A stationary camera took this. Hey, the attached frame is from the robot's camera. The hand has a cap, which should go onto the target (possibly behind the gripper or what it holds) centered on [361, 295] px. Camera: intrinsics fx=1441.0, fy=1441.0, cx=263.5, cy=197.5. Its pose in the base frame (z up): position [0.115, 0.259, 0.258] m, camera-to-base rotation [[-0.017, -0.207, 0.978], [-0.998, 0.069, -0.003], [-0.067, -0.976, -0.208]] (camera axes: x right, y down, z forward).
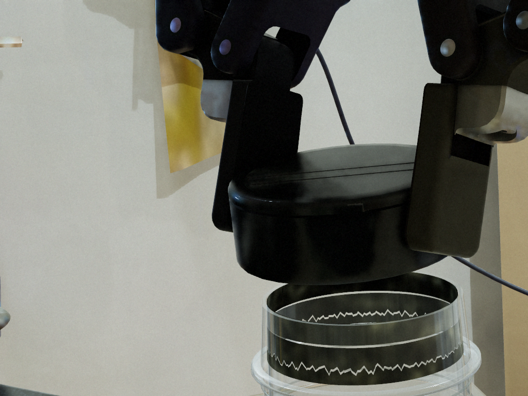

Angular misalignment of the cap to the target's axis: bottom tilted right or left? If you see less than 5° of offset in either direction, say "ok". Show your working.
Bottom at [349, 247]
10 mm back along its center line: [344, 208]
If it were straight, that would be at [346, 207]
The difference has a component of 2.0 px left
At about 4.16 px/mm, that's 2.0 / 4.16 = 0.5 mm
Its back end leans asin(0.5 / 10) = 3° that way, so its bottom points right
Answer: ok
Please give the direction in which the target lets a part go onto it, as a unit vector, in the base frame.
[0.00, 0.00, -1.00]
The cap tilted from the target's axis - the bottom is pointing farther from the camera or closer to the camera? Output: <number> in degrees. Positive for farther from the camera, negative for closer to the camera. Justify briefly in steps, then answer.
Bottom at [349, 247]
10 mm back along its center line: [344, 208]
If it were straight, that would be at [346, 207]
The difference has a component of 0.5 px closer to the camera
At about 0.91 px/mm, that's 0.5 / 0.91 = 0.5 mm
Its back end leans asin(0.5 / 10) = 3° that way, so its bottom points farther from the camera
Answer: 3
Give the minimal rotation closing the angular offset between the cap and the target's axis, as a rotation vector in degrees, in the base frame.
[3, 3, 0]
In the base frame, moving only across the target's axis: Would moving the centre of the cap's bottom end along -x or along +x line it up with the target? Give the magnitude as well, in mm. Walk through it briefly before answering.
Move right ≈ 2.5 mm, along [-0.06, -1.00, 0.00]
Move farther from the camera ≈ -4.9 mm, along [1.00, -0.06, 0.00]
x: 2.5 × -0.06 + -4.9 × 1.0 = -5.1 mm
Answer: -x, 5.1 mm
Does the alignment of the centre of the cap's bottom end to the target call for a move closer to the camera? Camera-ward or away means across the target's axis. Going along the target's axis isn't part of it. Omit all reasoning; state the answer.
Yes
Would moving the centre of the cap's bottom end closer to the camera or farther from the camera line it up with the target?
Closer
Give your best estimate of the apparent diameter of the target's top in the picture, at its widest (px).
202 px
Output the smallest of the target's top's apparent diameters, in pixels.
56 px
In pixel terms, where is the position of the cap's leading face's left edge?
[237, 258]
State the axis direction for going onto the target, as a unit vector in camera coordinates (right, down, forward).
[0.07, 0.98, 0.21]
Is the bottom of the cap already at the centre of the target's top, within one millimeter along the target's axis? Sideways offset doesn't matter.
No
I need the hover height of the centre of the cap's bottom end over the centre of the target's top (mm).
10.7 mm
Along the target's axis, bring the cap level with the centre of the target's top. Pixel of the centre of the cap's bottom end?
[351, 290]
